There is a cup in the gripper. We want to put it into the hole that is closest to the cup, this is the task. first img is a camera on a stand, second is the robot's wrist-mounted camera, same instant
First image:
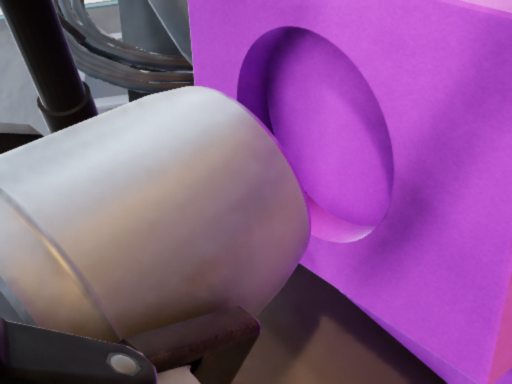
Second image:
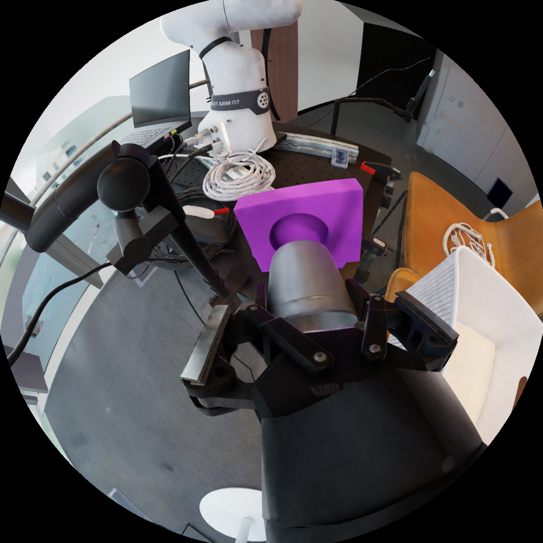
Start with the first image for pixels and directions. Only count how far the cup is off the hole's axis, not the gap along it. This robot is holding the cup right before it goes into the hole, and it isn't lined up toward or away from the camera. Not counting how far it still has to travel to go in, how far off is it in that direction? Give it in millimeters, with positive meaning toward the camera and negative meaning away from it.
-2.0 mm
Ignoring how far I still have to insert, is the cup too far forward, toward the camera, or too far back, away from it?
It's too far back.
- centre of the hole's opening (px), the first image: (306, 138)
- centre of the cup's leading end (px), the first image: (234, 178)
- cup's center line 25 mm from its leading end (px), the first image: (165, 227)
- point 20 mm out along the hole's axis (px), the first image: (253, 161)
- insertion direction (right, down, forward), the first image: [0.77, -0.35, 0.53]
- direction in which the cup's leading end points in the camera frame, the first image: [0.69, -0.50, 0.52]
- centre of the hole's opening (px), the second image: (299, 238)
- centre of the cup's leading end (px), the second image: (300, 258)
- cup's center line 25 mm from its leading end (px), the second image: (304, 279)
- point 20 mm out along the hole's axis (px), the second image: (300, 251)
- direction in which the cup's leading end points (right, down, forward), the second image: [-0.05, -0.83, 0.56]
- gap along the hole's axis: 26.7 mm
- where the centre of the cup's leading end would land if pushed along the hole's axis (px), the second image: (299, 240)
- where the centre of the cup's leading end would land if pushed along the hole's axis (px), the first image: (305, 147)
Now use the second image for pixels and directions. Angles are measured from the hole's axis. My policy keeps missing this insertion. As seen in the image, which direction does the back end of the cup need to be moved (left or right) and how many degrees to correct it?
Left, 7 degrees
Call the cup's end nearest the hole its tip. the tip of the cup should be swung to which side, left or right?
right
